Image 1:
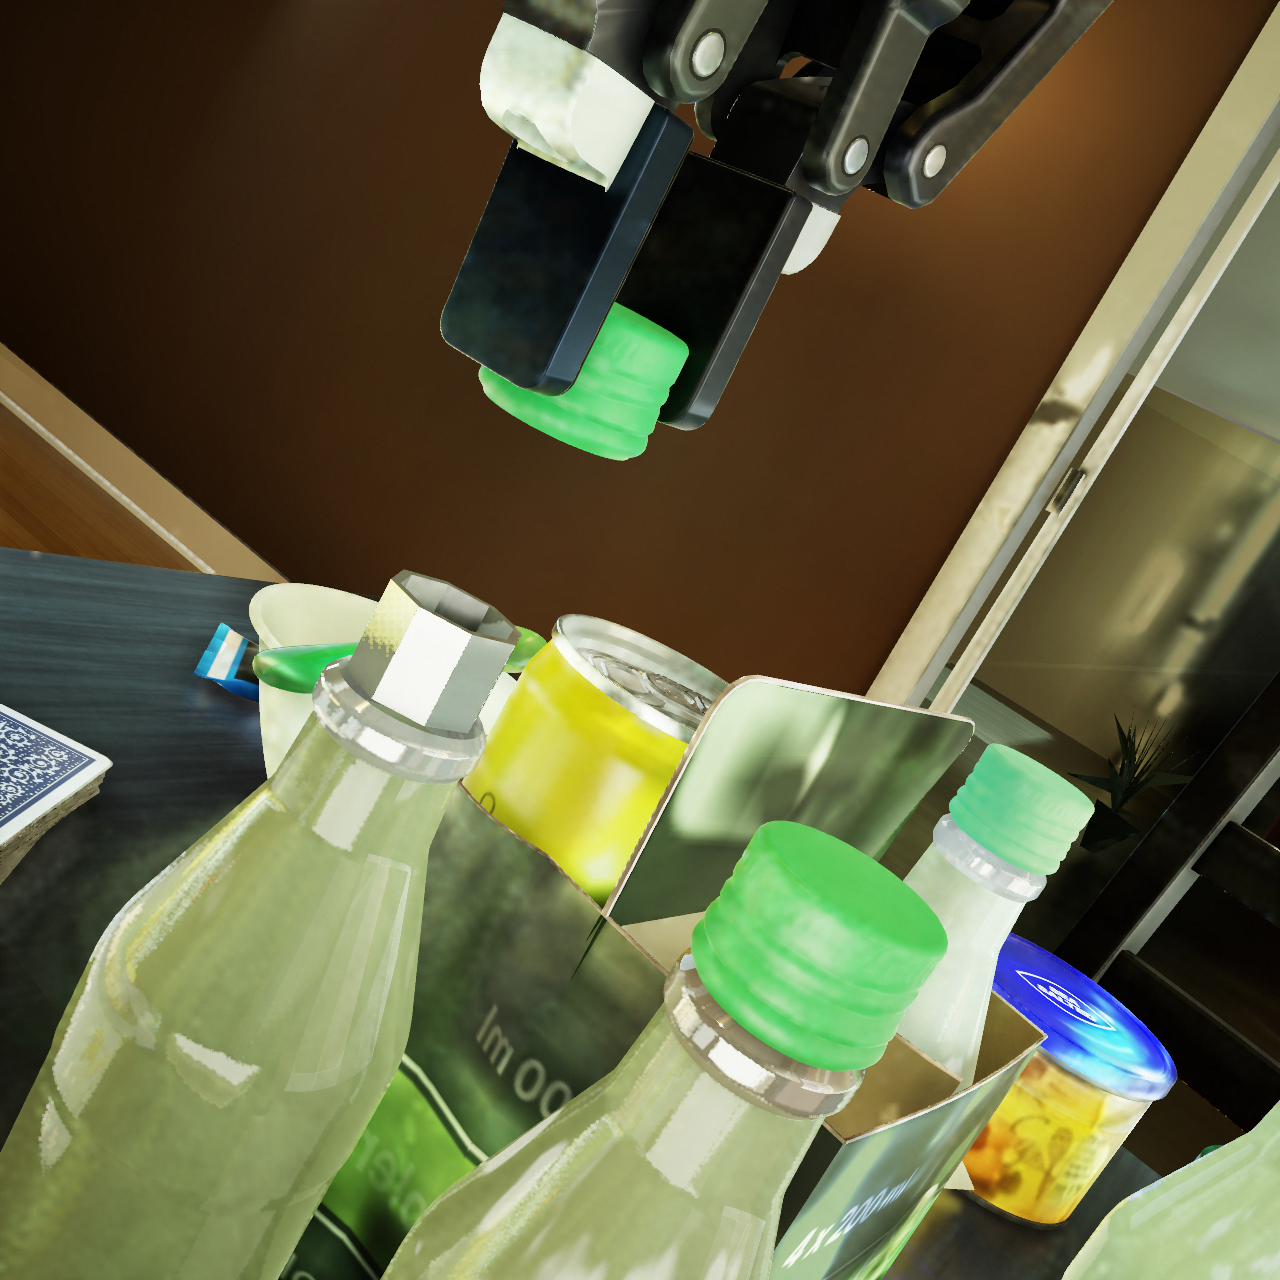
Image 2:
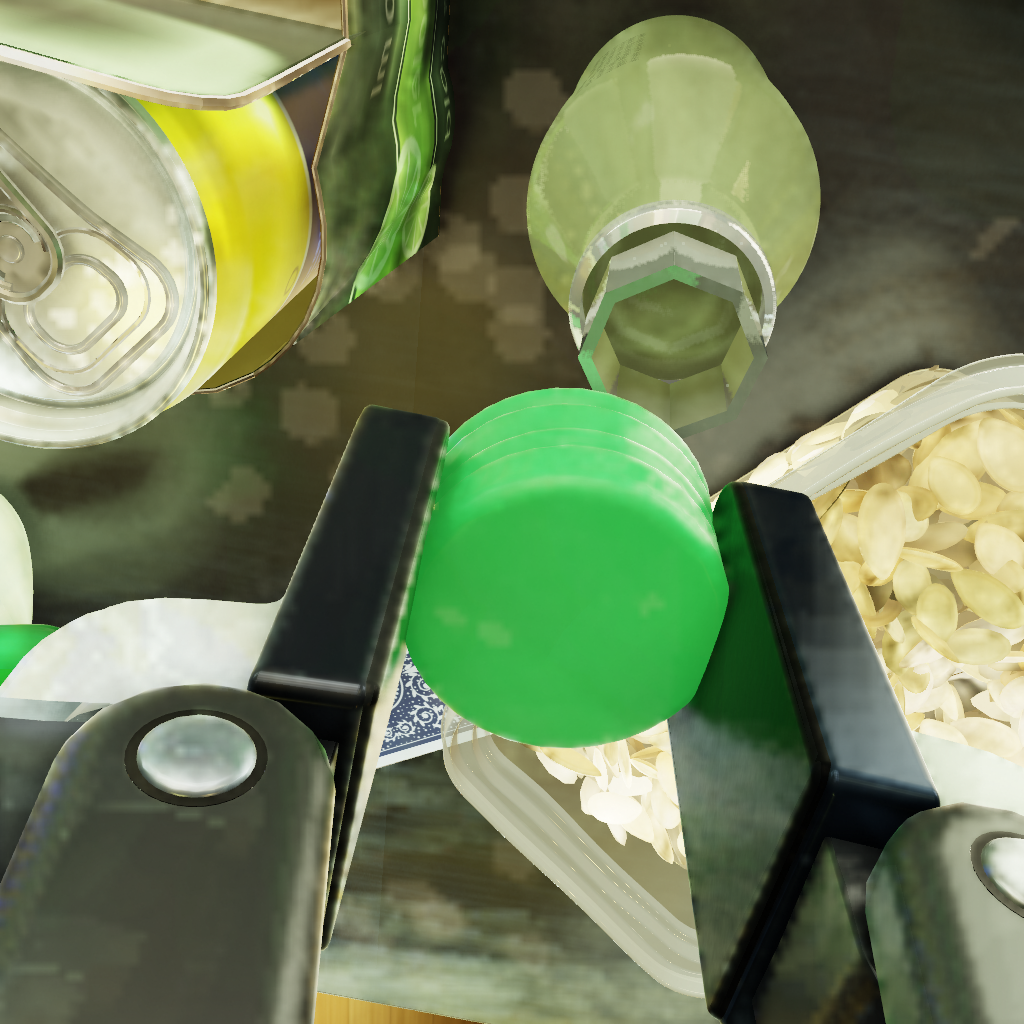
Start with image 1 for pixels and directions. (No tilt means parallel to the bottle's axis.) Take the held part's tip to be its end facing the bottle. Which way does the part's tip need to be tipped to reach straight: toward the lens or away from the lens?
Toward the lens, by 4°.
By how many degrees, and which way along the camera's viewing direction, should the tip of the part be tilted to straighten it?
4° toward the camera
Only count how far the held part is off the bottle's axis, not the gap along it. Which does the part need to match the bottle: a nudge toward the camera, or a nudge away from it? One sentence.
It needs a nudge toward the camera.
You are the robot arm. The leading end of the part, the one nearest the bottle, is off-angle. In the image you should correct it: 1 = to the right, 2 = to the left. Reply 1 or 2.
2
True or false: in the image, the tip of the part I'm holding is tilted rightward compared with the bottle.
True
